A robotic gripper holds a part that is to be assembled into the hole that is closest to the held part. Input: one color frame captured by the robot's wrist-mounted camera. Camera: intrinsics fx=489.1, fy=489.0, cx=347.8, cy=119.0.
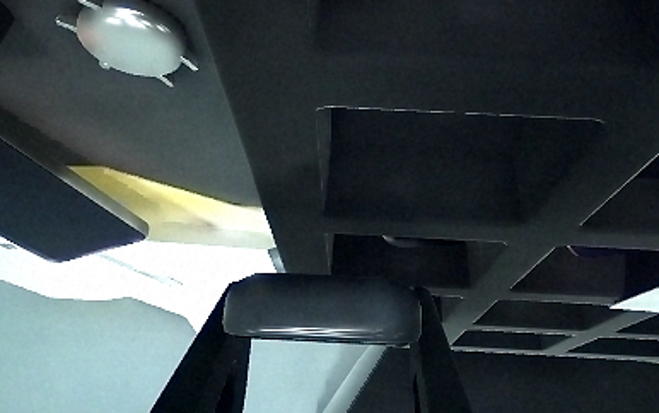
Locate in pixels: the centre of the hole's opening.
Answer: (437, 178)
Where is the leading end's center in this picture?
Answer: (329, 282)
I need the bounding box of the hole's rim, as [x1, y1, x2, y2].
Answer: [312, 107, 611, 227]
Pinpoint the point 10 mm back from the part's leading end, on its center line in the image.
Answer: (327, 331)
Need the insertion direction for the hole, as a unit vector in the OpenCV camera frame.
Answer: [0.05, -0.84, 0.54]
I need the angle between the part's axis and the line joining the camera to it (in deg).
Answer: 85.8°
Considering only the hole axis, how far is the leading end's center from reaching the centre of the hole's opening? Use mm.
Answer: 28.4 mm
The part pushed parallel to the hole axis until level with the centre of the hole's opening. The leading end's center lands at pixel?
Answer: (338, 166)
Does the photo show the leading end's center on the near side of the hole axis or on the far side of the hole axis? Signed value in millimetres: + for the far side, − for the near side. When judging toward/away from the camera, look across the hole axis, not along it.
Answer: -5.9
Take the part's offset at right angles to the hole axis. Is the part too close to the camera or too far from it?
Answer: Too close
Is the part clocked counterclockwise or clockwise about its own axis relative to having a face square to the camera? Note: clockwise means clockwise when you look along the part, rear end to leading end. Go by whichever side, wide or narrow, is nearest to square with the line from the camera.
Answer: counterclockwise
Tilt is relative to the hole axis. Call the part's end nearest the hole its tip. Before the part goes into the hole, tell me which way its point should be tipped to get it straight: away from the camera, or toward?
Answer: Away
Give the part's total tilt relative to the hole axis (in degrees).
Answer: 10.4°
